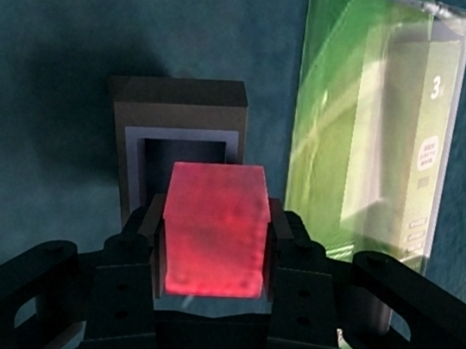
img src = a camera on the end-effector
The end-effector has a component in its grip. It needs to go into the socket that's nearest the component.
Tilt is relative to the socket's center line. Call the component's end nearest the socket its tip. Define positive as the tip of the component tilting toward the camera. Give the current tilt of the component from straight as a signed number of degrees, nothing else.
6
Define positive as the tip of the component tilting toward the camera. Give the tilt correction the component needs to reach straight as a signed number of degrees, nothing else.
-6
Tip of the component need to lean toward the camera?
No
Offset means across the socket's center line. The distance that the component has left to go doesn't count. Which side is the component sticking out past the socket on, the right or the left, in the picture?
right
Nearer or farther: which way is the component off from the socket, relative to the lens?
Farther
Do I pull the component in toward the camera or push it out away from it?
Pull it in toward the camera, 4.7 mm.
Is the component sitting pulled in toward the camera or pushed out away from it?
Pushed out away from the camera, 4.7 mm.
